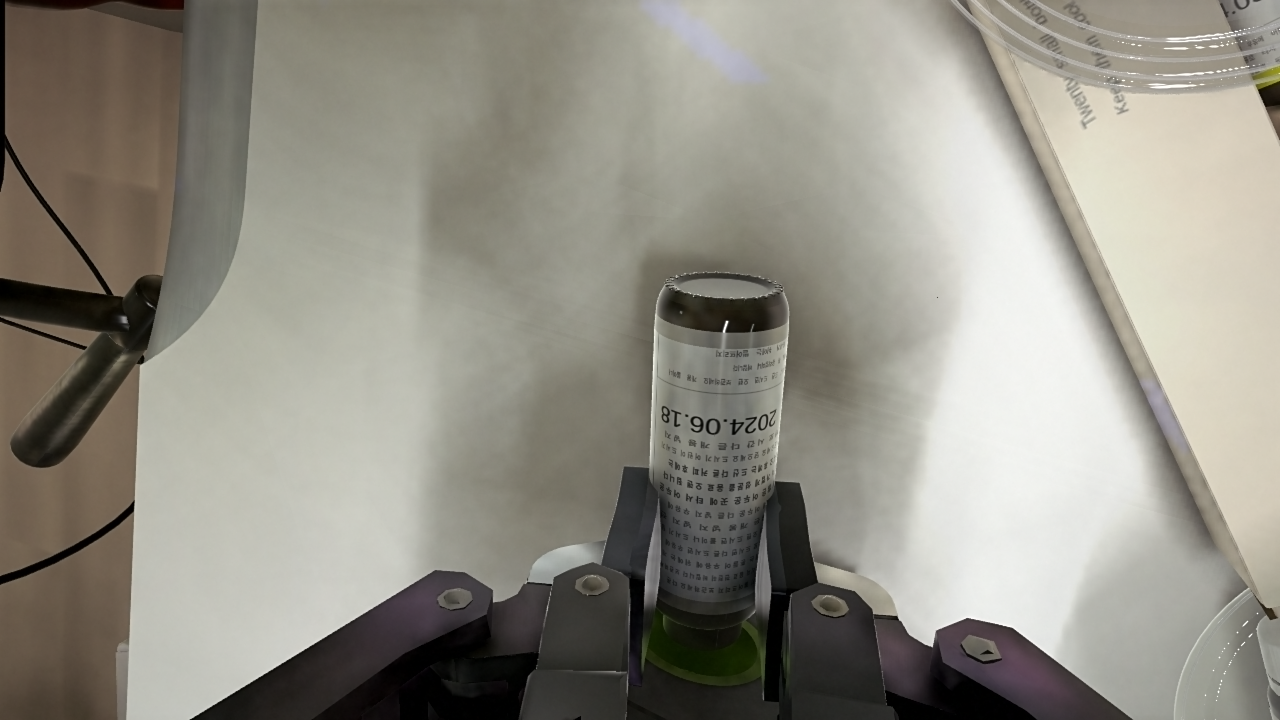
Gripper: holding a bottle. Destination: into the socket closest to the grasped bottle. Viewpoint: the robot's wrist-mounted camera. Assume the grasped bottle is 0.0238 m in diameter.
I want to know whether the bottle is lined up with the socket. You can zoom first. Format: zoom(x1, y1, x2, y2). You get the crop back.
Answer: zoom(290, 60, 950, 720)
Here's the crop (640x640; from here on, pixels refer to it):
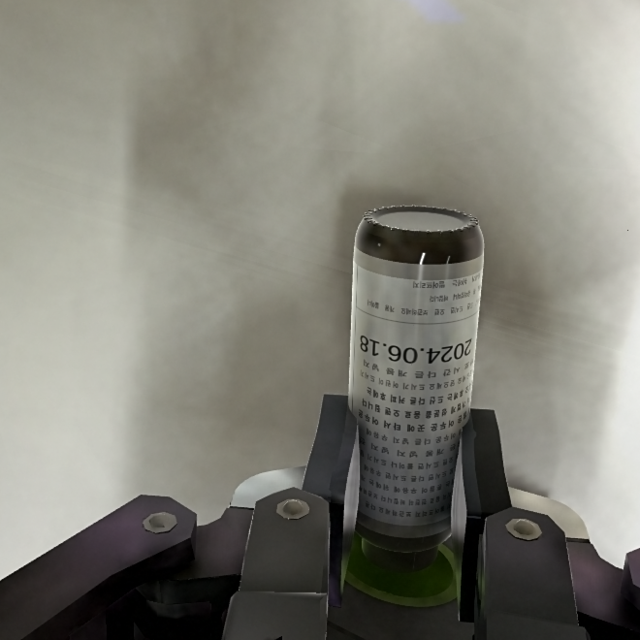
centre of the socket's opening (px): (395, 559)
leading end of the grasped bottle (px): (399, 547)
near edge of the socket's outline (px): (387, 593)
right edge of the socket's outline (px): (453, 577)
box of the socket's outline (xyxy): [338, 526, 453, 597]
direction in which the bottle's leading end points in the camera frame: [-0.03, 0.95, 0.32]
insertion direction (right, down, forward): [-0.20, 0.95, 0.23]
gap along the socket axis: 4.0 mm
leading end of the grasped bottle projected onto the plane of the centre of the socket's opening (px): (395, 563)
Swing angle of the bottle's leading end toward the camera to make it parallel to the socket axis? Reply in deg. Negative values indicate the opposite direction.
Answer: +7
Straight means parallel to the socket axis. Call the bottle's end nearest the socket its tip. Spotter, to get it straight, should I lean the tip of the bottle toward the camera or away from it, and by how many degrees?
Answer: Toward the camera, 7°
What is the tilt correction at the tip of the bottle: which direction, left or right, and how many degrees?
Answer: Left, 9°
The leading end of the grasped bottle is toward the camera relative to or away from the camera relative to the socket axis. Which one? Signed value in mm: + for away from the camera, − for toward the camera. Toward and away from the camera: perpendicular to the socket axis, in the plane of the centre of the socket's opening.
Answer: -1.5
